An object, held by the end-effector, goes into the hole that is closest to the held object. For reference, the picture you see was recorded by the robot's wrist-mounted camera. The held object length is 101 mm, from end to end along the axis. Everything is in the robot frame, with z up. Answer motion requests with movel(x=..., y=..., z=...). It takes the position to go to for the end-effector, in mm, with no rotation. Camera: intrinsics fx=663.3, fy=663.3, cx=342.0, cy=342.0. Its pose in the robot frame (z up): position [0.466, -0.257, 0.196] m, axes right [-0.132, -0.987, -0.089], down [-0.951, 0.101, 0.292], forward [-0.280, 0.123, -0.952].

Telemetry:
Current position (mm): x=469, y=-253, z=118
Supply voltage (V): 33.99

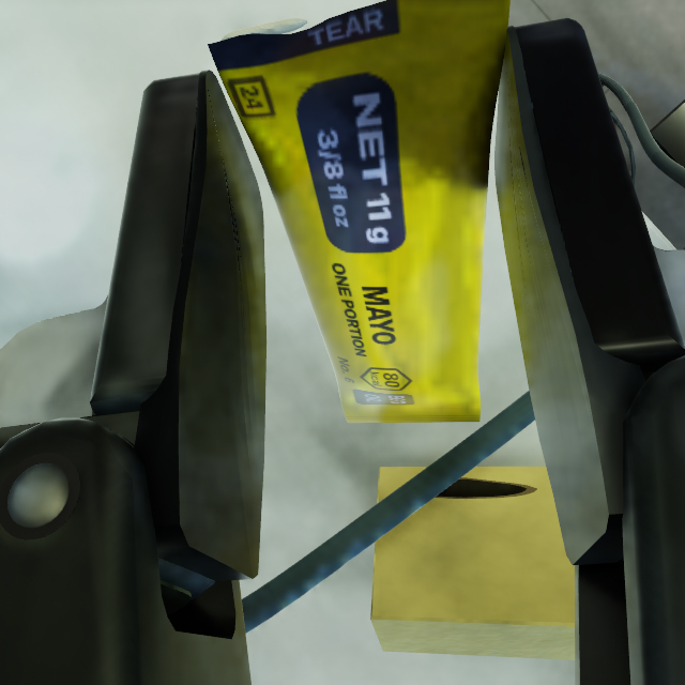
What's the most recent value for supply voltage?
33.99 V

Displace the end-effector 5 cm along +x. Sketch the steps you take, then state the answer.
Now at x=469, y=-253, z=118
Move by x=50, y=0, z=0
x: 469 + 50 = 519
y: -253 + 0 = -253
z: 118 + 0 = 118
So: movel(x=519, y=-253, z=118)

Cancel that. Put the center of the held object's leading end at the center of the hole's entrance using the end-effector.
movel(x=442, y=-264, z=100)
